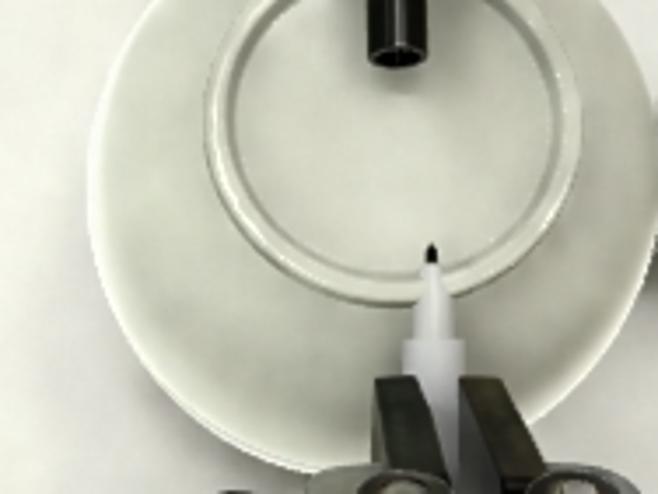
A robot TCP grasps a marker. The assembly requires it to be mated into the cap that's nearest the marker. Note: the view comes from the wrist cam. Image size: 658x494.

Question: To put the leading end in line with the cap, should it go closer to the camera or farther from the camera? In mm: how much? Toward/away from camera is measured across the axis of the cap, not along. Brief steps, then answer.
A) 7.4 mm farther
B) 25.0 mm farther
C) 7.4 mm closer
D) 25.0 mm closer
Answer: Leading end at (431, 240), cap at (397, 58)
Gap along the axis ≈ 28.9 mm
Pushed straight in, it lands at (426, 73)
Its miss has a component of 16.2 px farther from the camera
Scale that way ≈ 2.19 px/mm
Offset = 16.2 / 2.19 = 7.4 mm
Answer: C

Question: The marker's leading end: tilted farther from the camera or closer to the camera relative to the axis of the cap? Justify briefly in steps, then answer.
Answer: If it were straight, the marker would be seen about 78° from end-on
It's seen about 84° from end-on
Its rear end leans 84 - 78 = 6° farther from the camera, so its leading end points closer to the camera
Answer: Closer

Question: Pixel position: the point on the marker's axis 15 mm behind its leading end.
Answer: (432, 332)

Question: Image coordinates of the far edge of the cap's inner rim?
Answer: (398, 66)

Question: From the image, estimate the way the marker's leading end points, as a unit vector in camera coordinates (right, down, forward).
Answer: [0.00, -1.00, 0.10]

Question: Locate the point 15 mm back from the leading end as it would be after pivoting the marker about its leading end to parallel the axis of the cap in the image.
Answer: (434, 332)
